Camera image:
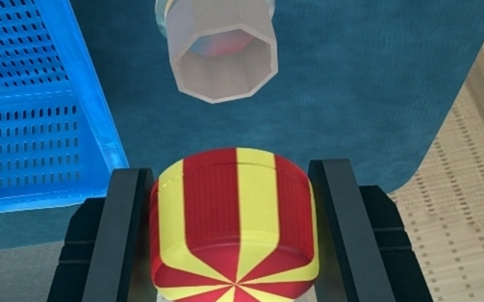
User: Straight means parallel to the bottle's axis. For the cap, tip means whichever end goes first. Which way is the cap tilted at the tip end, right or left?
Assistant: Right
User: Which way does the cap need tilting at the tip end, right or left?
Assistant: Left
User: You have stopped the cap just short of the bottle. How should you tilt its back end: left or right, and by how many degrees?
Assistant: Right, 5°
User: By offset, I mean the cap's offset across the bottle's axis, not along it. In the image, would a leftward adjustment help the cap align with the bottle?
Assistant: No
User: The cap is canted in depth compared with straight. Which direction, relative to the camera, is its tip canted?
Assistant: Away from the camera
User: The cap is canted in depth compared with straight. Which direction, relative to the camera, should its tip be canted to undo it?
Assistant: Toward the camera
